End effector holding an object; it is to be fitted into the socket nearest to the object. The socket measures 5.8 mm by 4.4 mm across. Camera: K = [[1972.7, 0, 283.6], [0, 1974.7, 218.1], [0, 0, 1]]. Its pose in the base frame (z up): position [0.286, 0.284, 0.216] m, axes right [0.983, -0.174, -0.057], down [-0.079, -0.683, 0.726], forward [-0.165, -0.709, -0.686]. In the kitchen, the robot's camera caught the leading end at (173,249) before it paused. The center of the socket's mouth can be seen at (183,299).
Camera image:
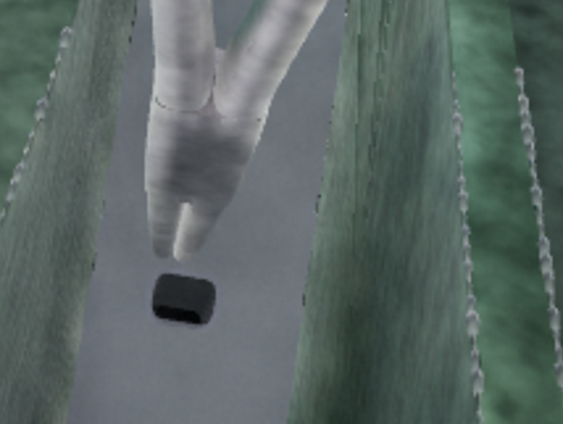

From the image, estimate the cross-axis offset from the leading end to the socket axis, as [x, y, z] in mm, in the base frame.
[3.5, 0.3, -3.1]

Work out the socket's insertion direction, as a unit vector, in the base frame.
[-0.33, -0.84, -0.43]

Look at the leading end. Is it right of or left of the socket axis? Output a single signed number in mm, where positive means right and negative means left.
-3.6

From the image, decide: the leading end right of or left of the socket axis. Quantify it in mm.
left, 3.6 mm

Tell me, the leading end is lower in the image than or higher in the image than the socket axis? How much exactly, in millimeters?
lower, 3.0 mm

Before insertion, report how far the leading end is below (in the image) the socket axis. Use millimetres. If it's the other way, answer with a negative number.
3.0

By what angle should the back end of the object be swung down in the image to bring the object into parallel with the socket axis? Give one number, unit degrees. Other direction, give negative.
-0.3

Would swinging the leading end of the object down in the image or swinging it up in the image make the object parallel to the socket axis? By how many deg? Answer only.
down, 0.3°

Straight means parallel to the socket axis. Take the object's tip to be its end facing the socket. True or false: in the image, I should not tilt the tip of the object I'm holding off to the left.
False

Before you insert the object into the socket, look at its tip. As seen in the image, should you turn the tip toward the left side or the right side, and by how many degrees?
The left side, 1.6 degrees

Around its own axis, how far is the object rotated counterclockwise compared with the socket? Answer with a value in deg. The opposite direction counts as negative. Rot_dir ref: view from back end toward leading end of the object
0.3

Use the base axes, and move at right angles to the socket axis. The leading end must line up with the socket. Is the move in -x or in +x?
+x
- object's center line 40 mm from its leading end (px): (219,70)
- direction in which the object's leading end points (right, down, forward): [-0.12, 0.28, 0.95]
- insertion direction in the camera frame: [-0.15, 0.28, 0.95]
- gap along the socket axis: 27.1 mm
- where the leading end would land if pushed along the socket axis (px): (144,329)
